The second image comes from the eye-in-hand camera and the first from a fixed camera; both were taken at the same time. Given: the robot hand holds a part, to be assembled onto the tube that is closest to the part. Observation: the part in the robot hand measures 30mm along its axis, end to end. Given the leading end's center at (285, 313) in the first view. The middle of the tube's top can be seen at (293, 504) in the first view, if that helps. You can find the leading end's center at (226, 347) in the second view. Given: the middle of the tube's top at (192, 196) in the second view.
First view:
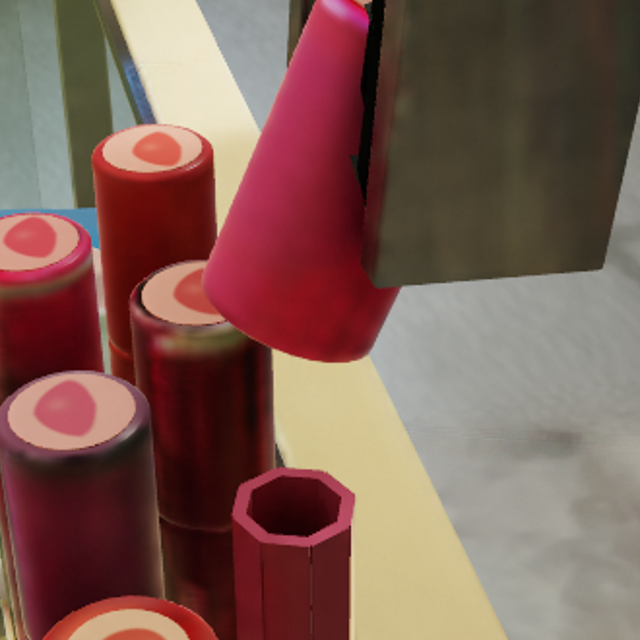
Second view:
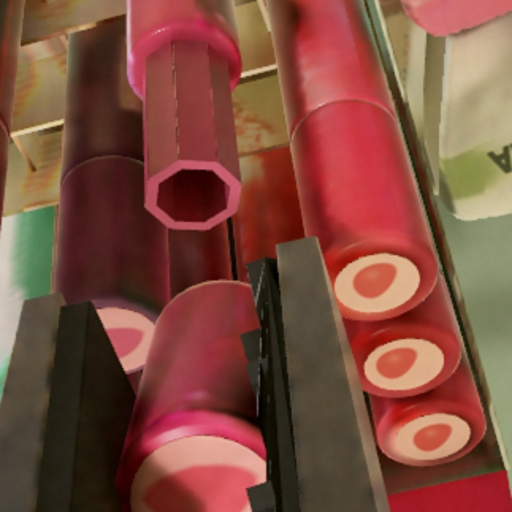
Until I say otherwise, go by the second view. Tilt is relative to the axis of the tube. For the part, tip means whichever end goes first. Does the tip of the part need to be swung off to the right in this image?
No.
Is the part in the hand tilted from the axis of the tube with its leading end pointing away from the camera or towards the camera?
Away
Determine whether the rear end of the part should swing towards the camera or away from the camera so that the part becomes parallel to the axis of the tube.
Away
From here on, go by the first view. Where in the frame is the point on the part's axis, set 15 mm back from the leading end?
(349, 171)
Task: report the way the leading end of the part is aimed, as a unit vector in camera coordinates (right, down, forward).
[-0.34, 0.83, 0.45]
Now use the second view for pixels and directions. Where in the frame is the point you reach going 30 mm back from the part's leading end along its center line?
(206, 501)
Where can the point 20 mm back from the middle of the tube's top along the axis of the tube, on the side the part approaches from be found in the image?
(200, 313)
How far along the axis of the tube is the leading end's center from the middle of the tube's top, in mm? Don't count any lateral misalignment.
25.0 mm
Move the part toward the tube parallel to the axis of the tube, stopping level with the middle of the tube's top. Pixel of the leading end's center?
(212, 197)
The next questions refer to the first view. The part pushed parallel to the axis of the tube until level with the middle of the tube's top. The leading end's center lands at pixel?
(290, 521)
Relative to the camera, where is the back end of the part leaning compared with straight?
Away from the camera
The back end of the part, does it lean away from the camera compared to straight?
Yes
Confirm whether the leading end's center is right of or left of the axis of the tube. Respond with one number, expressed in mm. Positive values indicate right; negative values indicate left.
-0.3
